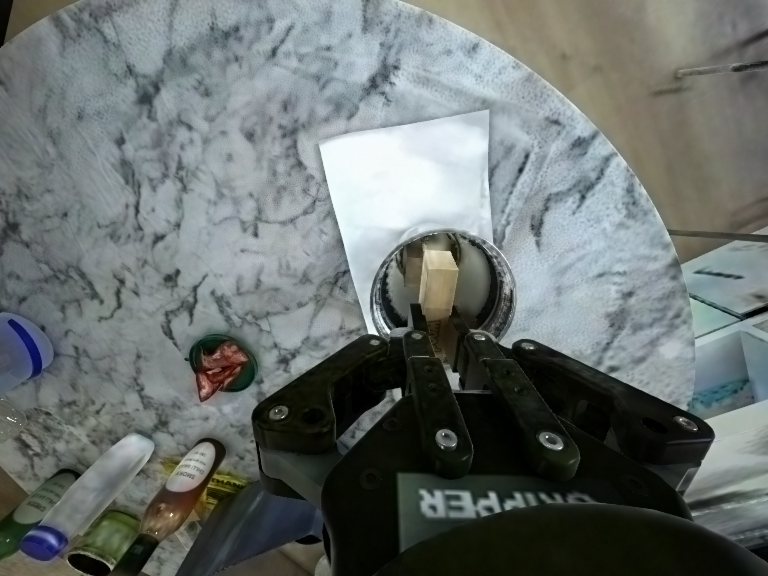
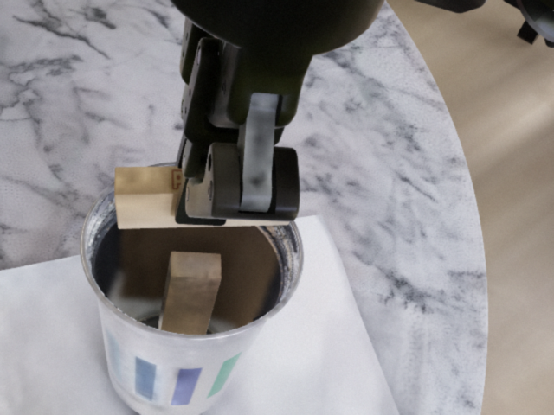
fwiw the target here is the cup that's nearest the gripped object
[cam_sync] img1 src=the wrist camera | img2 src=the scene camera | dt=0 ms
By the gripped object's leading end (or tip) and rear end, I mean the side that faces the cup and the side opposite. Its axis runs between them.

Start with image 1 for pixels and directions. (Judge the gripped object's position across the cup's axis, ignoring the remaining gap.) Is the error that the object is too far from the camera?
No
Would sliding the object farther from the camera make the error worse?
No
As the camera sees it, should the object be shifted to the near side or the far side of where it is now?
the far side
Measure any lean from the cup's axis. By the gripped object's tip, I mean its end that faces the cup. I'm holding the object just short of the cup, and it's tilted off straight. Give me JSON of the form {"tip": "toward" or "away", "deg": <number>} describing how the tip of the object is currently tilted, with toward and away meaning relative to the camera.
{"tip": "toward", "deg": 6}
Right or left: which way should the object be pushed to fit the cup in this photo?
It should be pushed to the right.
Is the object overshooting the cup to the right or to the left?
left
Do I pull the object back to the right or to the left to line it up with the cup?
right
